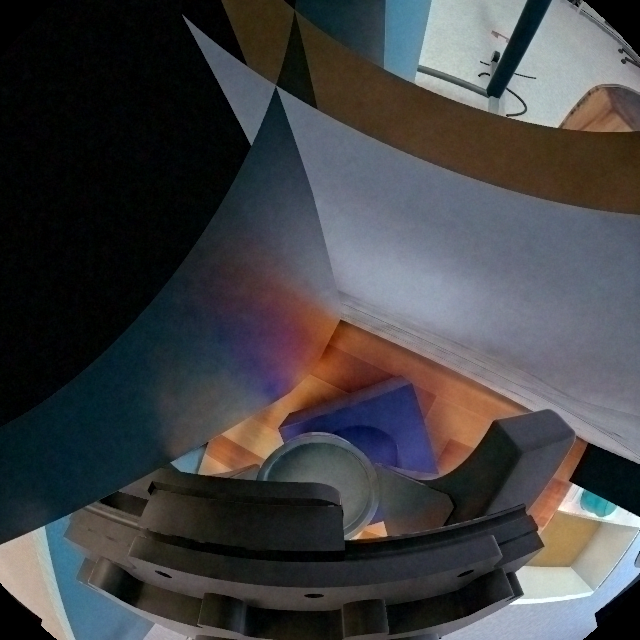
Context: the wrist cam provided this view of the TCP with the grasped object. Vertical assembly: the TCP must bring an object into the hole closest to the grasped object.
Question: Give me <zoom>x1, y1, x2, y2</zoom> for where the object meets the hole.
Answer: <zoom>190, 350, 460, 620</zoom>
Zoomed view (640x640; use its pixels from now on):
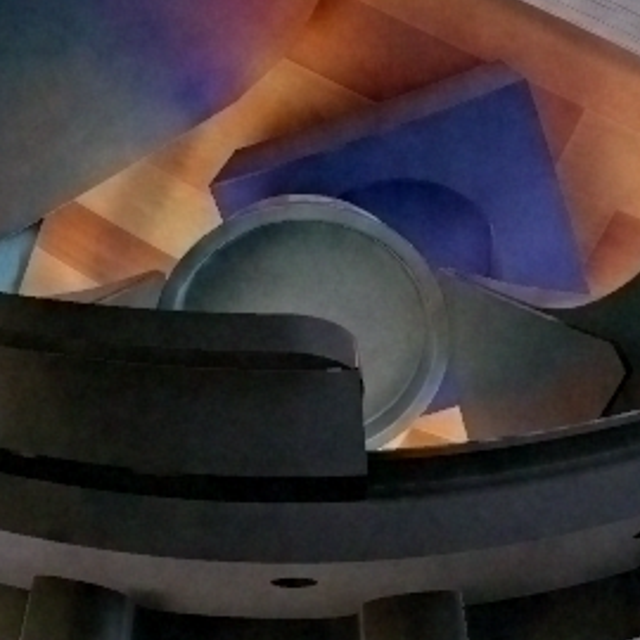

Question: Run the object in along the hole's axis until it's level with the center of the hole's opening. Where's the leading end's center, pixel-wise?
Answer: [310, 267]

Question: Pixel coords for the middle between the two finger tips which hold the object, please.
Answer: [297, 286]

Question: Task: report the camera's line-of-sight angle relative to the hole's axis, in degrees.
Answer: 26°

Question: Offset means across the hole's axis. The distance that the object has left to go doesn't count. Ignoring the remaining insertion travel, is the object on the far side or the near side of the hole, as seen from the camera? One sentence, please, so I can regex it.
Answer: It is on the near side.

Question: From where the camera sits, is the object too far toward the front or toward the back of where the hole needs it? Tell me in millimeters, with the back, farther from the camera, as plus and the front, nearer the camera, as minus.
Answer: -1.5 mm

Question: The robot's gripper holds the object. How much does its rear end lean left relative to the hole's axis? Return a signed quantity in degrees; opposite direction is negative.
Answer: -5

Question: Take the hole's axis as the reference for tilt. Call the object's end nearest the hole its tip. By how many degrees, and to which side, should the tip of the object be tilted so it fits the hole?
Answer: 5° to the right

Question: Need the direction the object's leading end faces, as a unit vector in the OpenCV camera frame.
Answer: [-0.01, 0.27, 0.96]

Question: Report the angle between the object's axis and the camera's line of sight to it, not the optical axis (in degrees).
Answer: 16°

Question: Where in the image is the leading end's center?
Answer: [301, 305]

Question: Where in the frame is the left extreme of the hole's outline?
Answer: [292, 270]

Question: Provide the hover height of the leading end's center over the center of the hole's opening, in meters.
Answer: 0.0250 m

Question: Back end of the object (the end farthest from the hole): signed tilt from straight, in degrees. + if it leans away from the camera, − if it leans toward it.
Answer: -13°

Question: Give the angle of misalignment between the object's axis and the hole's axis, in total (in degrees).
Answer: 14°
